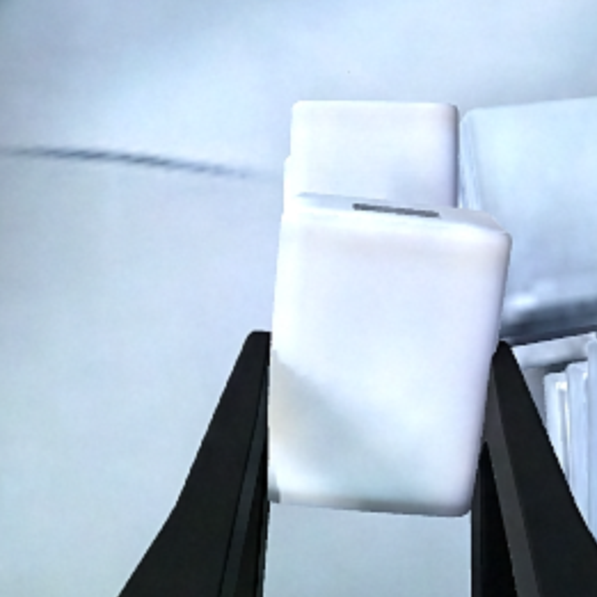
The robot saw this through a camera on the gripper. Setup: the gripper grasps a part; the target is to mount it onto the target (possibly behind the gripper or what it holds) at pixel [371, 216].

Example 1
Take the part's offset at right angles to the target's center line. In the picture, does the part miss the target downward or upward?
It misses downward in the picture.
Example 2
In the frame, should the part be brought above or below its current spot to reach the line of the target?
Above
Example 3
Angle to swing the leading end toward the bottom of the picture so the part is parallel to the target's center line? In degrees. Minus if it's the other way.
16
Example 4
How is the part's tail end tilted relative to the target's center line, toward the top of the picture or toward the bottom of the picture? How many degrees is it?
Down, 16 degrees
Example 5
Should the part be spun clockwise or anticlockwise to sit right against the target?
anticlockwise
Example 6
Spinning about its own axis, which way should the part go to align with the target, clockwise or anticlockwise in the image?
It should go anticlockwise.
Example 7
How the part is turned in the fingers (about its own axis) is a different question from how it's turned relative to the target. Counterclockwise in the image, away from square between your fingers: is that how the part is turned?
No
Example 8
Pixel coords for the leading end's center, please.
(378, 329)
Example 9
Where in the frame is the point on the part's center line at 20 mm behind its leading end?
(381, 373)
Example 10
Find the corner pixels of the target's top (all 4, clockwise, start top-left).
(289, 103), (451, 102), (453, 333), (290, 335)
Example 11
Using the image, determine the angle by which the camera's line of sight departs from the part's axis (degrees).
19 degrees
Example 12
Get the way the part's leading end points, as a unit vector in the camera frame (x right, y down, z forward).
[-0.04, -0.32, 0.95]
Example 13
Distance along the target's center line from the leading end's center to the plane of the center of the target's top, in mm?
Unclear when looking along the axis: probably 2 to 17 mm. A look from the side would settle it.
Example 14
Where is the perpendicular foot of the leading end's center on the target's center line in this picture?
(370, 210)
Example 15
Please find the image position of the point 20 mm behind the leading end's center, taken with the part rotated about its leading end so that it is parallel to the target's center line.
(379, 337)
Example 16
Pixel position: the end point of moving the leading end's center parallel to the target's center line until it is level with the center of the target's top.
(378, 324)
